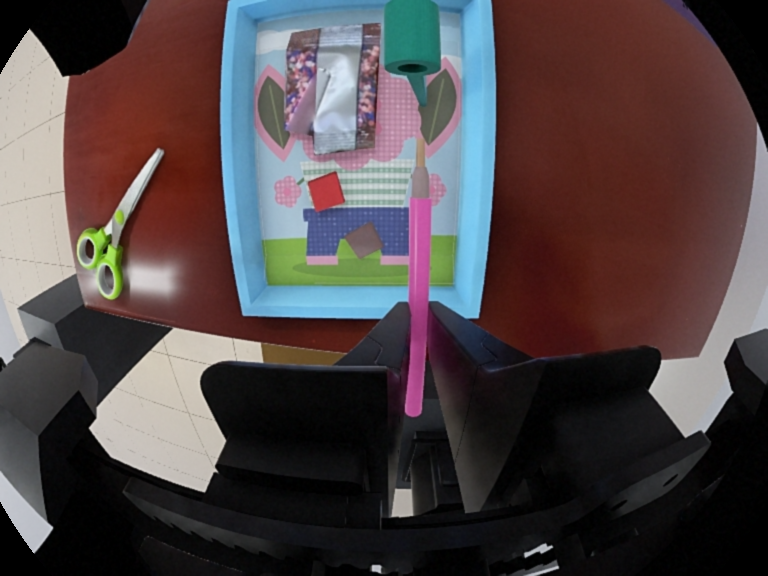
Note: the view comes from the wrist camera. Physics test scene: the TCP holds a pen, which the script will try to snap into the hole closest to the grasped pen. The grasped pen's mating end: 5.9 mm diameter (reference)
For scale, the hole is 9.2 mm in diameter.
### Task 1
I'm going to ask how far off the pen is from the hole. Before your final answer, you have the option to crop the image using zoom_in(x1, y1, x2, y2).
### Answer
zoom_in(300, 0, 530, 230)
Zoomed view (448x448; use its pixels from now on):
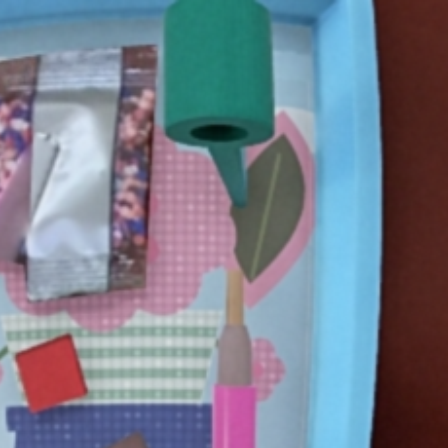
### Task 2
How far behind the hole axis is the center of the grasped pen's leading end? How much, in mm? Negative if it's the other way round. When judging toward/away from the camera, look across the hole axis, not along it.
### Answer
+3
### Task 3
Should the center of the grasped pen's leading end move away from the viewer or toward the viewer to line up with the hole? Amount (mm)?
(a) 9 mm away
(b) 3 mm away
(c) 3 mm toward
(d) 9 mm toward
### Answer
c
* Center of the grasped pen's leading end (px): (234, 270)
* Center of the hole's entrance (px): (219, 133)
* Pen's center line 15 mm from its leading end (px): (234, 361)
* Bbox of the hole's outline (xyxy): [189, 124, 249, 141]
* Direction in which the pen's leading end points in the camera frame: [-0.01, -0.93, -0.37]
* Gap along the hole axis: 23 mm
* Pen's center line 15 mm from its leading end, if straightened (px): (233, 361)
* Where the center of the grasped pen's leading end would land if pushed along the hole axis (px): (234, 138)
